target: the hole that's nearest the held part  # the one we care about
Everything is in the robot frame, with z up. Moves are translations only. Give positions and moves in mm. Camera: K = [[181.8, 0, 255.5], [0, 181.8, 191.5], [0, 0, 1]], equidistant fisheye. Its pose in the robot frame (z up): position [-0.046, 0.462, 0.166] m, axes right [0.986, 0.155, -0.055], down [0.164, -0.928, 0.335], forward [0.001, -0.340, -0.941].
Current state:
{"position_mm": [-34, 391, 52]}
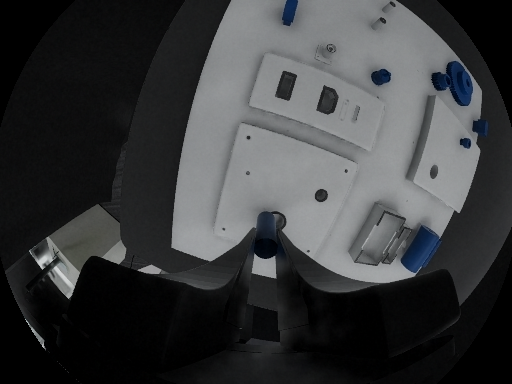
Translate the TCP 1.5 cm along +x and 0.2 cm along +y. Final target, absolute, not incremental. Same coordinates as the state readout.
[-19, 393, 52]
